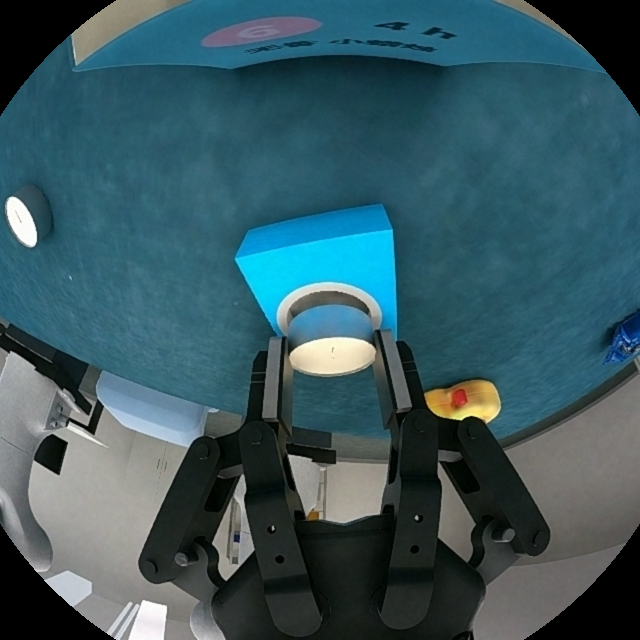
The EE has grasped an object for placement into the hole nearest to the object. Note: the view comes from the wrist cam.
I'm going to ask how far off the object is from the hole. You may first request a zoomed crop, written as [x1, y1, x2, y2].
[230, 220, 400, 390]
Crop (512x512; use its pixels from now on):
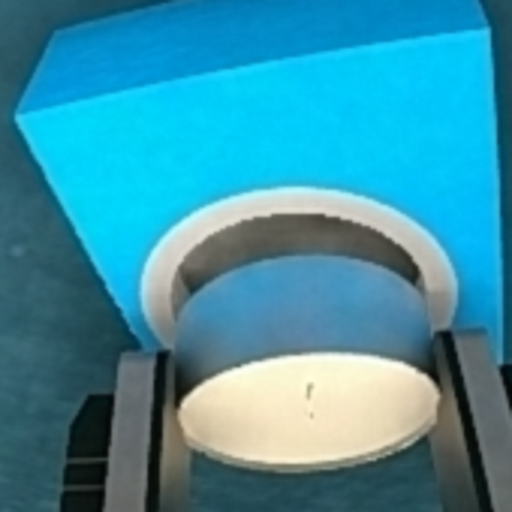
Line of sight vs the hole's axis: 50 degrees
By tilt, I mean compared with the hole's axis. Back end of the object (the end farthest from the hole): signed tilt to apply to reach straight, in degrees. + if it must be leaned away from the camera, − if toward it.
-7°
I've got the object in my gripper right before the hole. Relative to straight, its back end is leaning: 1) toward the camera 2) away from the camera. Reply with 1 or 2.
2
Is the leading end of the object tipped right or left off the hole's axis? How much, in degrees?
4 degrees left
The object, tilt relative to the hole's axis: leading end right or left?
Left
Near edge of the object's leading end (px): (304, 253)
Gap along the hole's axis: 4.2 mm
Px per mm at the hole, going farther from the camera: 4.2
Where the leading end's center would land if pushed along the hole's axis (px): (302, 309)
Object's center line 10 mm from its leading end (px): (306, 389)
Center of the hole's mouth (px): (298, 308)
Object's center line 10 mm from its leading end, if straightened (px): (301, 385)
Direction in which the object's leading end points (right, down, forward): [-0.04, -0.82, 0.56]
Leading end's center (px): (302, 330)
